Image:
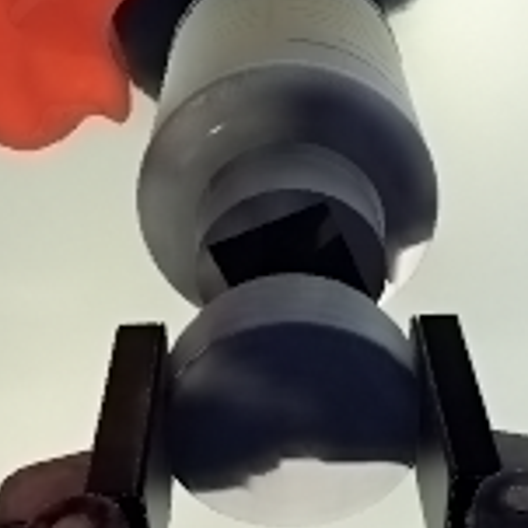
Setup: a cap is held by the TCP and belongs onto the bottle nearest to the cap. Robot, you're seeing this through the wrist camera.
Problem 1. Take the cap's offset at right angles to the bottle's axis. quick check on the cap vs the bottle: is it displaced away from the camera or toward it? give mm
away from the camera, 9.9 mm
